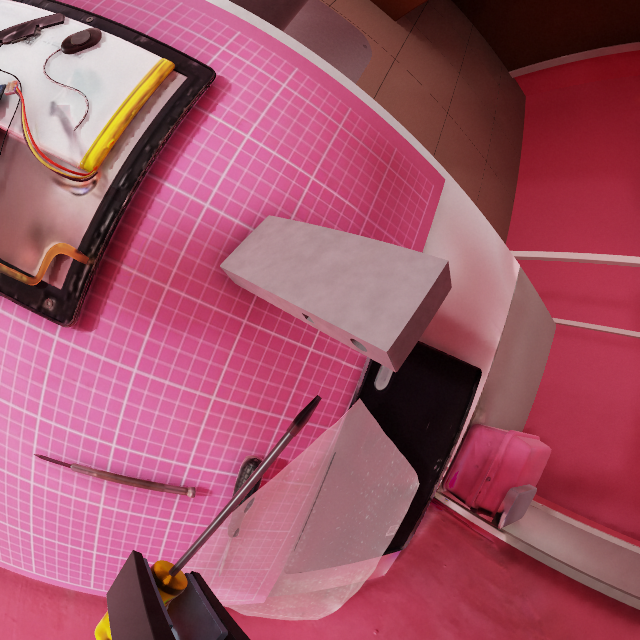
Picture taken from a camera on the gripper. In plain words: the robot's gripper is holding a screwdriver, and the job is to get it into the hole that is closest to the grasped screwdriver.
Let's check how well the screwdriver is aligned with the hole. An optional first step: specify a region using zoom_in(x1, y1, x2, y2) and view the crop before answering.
zoom_in(270, 290, 430, 450)
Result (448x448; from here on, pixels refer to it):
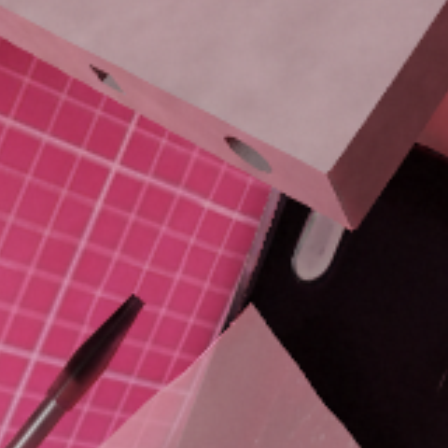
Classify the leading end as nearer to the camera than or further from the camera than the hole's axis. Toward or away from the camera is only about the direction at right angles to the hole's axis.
Further
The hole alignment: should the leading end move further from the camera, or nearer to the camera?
Nearer
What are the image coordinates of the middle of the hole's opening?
(248, 154)
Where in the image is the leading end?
(138, 298)
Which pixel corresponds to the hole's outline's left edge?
(225, 137)
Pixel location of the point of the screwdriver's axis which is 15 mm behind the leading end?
(66, 391)
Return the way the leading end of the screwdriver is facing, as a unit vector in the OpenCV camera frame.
[0.60, -0.76, 0.23]
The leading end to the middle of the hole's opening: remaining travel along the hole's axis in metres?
0.0227 m
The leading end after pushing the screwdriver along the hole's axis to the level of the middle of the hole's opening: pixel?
(245, 159)
